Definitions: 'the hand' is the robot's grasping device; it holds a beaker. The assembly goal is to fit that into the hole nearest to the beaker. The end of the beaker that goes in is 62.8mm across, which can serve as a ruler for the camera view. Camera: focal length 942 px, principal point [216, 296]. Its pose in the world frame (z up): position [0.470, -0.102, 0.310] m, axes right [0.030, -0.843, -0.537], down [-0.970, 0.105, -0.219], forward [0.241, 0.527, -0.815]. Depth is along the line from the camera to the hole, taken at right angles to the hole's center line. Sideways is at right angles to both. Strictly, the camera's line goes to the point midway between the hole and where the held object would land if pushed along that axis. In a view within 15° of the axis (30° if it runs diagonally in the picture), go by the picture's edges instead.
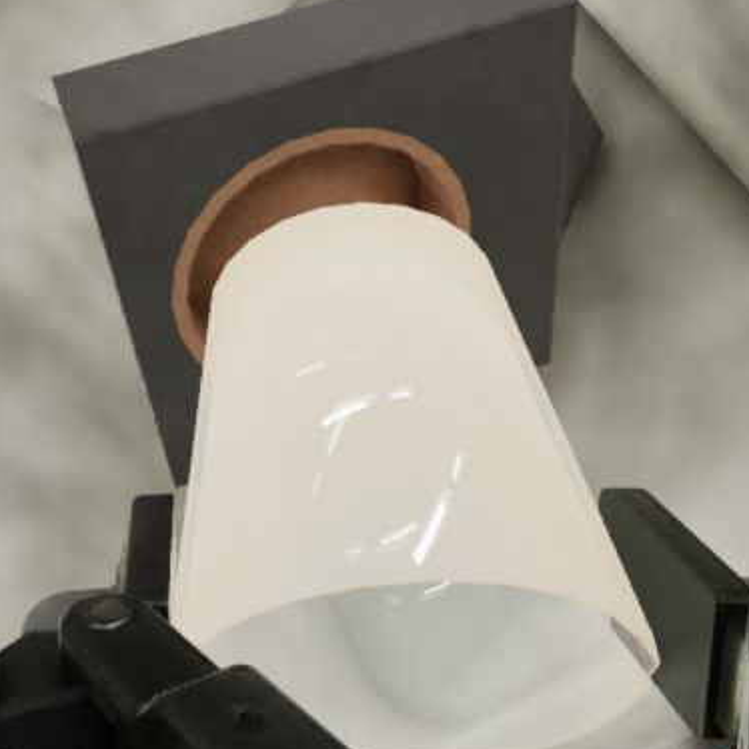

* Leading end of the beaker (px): [351, 311]
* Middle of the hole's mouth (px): [325, 273]
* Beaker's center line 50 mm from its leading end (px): [380, 519]
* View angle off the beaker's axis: 47°
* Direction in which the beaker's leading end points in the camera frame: [0.00, -0.71, 0.70]
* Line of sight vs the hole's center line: 41°
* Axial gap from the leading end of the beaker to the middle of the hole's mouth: 15 mm
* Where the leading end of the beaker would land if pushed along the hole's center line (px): [325, 273]
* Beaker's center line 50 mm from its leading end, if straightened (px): [463, 481]
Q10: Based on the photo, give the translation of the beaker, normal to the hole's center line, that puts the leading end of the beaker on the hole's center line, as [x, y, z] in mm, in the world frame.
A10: [0.0, 0.0, 0.0]
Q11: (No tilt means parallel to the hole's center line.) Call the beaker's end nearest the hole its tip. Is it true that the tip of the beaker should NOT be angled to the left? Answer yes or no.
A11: no
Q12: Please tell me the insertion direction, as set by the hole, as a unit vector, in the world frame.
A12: [0.73, 0.58, -0.36]
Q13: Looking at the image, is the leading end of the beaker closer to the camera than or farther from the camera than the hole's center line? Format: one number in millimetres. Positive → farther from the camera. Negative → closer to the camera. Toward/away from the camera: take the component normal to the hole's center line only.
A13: 0
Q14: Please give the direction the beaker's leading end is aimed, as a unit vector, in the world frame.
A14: [0.86, 0.29, -0.41]
